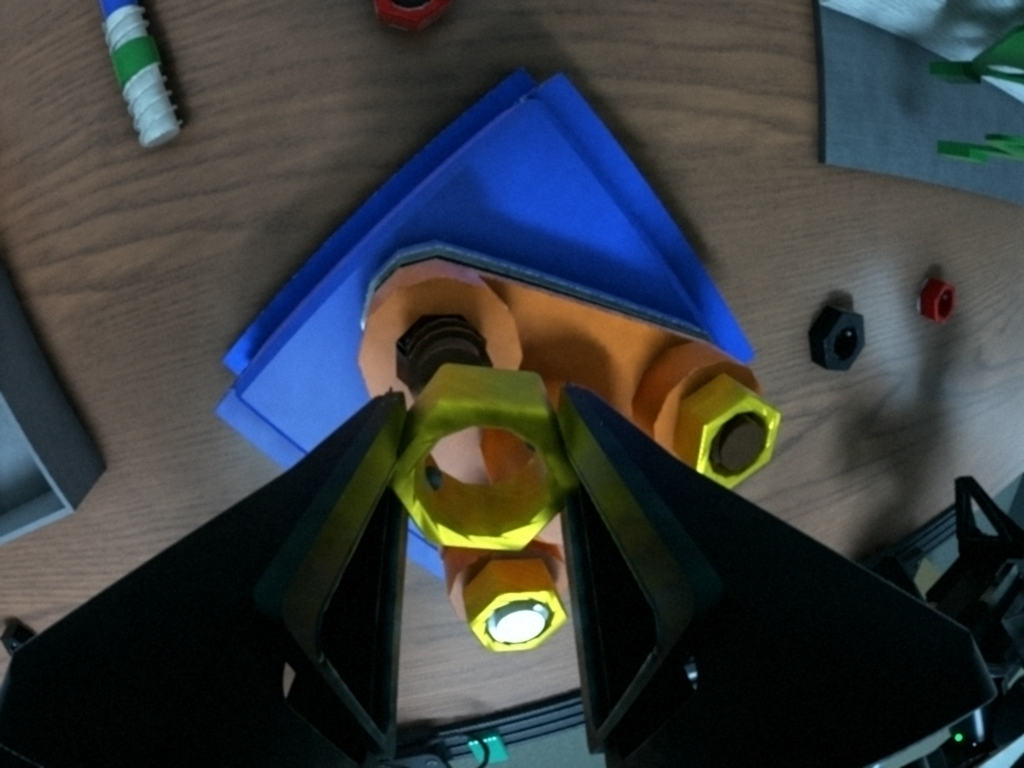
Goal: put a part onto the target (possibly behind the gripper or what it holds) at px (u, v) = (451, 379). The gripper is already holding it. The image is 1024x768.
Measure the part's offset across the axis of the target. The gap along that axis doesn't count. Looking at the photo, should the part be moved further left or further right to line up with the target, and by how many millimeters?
Further left, 2.8 mm
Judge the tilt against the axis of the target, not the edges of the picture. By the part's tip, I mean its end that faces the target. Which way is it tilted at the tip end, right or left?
right
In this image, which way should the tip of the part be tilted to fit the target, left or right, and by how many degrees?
Left, 9 degrees
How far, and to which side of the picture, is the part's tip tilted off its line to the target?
9° to the right
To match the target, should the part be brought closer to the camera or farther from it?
Closer
